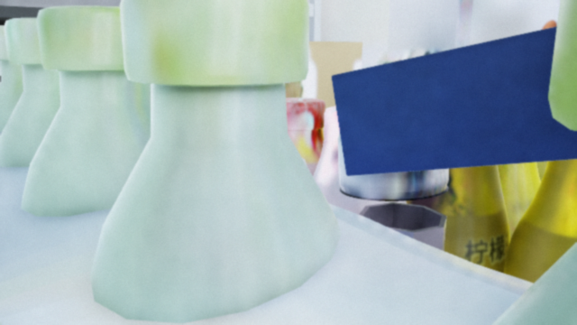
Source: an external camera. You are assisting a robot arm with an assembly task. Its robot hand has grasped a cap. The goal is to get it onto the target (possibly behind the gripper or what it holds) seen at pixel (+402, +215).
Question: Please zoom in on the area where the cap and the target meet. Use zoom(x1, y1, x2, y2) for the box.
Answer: zoom(270, 130, 460, 320)
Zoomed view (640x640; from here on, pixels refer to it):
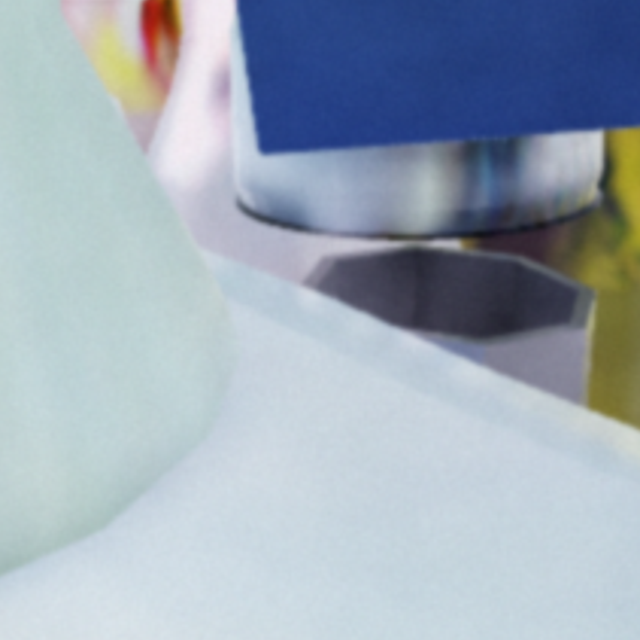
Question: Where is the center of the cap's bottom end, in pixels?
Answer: (414,194)
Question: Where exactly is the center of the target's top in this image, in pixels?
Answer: (446,289)
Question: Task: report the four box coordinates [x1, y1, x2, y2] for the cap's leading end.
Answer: [235, 157, 601, 240]
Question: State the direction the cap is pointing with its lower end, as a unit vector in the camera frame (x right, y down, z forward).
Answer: [0.06, 0.98, 0.17]
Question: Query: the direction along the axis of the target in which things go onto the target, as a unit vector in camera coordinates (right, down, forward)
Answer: [0.00, 0.97, 0.23]
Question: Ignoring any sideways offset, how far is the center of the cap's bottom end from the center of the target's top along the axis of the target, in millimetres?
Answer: 8.2 mm
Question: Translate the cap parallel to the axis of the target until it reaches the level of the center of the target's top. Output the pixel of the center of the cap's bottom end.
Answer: (409,281)
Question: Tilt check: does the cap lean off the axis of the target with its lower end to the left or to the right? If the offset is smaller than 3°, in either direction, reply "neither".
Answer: right
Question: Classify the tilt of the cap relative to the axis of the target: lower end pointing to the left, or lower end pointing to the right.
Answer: right
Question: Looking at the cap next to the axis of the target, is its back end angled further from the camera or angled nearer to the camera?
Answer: further
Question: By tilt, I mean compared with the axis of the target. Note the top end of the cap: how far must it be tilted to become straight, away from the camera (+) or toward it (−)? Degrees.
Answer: -2°
